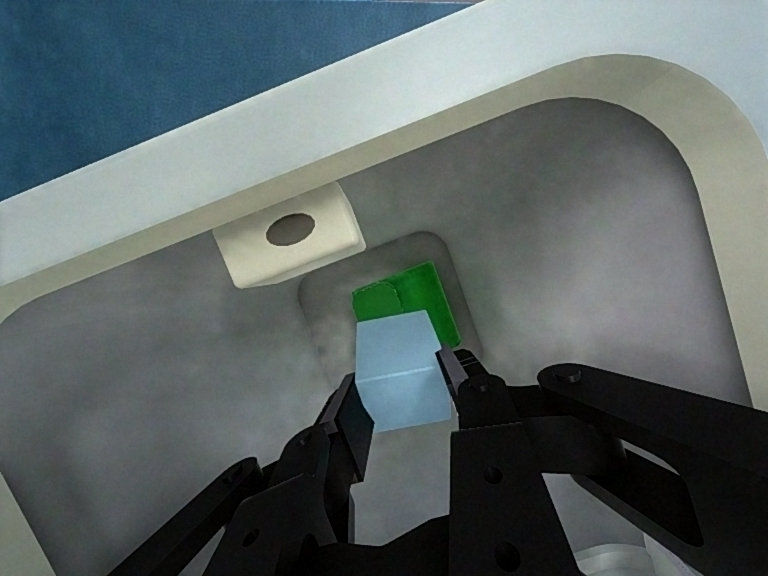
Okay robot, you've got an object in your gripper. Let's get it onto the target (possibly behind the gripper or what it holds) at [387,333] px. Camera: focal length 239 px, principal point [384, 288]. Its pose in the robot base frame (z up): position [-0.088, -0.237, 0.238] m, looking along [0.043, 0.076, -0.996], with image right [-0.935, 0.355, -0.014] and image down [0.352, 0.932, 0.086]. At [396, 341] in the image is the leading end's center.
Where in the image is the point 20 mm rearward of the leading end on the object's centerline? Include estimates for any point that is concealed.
[401, 369]

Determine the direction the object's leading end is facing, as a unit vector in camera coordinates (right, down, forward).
[-0.08, -0.49, 0.87]

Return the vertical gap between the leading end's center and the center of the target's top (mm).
17.1

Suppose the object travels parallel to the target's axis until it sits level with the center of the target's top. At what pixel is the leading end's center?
[395, 332]

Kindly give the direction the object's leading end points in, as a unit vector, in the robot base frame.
[-0.06, -0.42, -0.91]

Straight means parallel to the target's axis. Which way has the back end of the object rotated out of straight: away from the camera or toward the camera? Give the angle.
Away from the camera, 25°

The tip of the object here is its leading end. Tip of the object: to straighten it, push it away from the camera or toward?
Away

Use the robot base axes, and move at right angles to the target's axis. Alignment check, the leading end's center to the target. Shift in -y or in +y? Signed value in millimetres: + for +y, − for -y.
-1.2

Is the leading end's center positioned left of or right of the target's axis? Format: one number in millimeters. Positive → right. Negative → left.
4.8

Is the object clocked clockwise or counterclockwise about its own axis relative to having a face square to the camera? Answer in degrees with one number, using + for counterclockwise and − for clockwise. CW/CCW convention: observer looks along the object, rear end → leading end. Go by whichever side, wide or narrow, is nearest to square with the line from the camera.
0

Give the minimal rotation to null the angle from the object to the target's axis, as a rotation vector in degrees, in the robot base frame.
[25, -3, 0]

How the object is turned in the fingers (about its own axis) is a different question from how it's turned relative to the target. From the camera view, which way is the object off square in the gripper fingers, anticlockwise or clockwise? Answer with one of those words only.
clockwise

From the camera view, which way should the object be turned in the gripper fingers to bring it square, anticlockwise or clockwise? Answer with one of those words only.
anticlockwise

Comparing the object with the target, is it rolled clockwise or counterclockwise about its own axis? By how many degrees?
10° clockwise

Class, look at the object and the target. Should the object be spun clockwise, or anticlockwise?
anticlockwise
